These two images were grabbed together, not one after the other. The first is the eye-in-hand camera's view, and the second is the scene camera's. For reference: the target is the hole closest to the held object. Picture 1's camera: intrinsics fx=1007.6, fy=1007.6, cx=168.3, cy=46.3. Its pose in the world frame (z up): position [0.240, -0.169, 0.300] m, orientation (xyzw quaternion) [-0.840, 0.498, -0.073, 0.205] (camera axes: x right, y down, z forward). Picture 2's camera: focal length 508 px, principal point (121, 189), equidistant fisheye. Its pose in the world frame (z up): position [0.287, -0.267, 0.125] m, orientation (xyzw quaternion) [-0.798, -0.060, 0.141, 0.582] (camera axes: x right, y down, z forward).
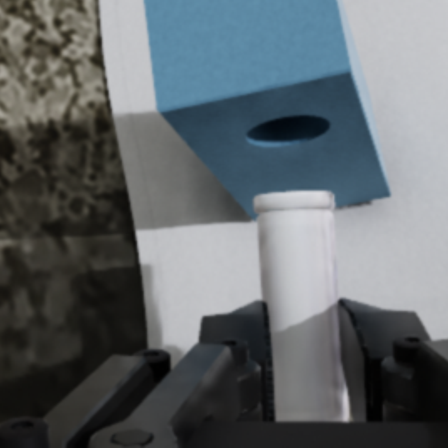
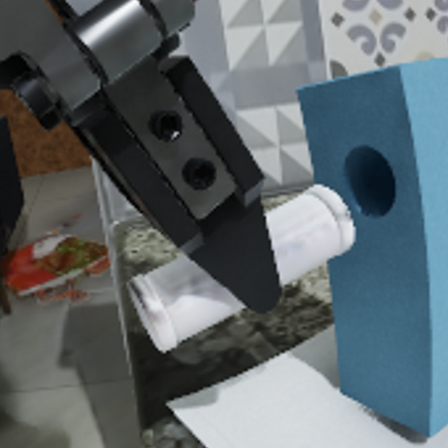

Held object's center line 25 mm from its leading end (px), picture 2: (250, 262)
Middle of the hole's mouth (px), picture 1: (287, 131)

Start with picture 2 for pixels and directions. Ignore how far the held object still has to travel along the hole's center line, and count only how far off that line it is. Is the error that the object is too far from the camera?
Yes

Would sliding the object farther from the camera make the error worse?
Yes

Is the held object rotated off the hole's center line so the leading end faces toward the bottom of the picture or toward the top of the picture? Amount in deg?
8° up

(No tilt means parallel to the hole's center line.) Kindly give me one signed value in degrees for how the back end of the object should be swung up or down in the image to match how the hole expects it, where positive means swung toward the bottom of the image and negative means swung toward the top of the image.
-8°
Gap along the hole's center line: 0.0130 m
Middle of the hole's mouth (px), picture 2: (368, 182)
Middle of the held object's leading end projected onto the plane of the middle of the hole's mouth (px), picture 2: (366, 204)

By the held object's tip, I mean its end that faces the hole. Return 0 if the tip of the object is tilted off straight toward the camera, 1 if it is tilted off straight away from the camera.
0
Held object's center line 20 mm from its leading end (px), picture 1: (299, 284)
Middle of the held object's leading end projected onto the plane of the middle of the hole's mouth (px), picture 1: (283, 141)
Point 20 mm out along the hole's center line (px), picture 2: (312, 201)
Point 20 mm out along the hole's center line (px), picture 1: (302, 216)
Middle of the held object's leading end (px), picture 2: (331, 217)
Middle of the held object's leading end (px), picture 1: (293, 194)

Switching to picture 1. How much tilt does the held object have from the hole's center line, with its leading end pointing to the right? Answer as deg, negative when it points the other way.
6

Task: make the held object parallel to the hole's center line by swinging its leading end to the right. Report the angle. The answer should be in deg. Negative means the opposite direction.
-6
